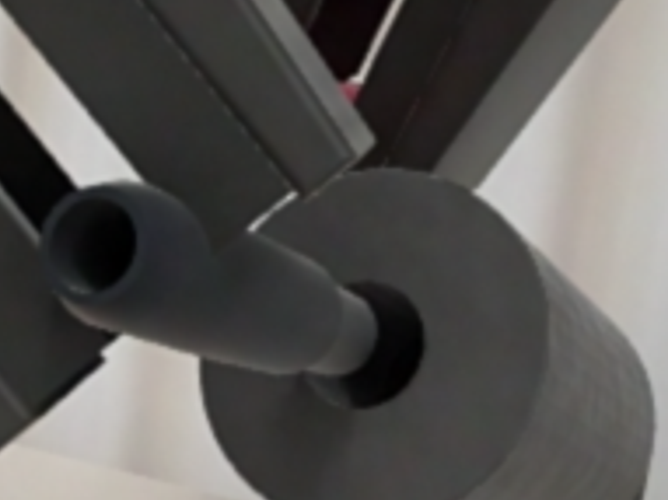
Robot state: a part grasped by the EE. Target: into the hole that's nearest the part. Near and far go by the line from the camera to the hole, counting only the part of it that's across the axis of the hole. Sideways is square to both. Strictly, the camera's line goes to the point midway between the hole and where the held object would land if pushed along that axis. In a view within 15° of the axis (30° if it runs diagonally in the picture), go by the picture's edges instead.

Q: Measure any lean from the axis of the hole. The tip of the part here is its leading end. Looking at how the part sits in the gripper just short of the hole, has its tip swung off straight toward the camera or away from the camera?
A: Its tip has swung 6° away from the camera.
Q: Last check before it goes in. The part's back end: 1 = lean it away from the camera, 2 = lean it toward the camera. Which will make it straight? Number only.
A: 1
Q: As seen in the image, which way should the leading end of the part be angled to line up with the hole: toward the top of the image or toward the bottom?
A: bottom
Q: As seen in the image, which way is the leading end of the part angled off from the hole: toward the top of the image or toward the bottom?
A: top
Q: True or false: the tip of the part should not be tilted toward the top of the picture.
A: True
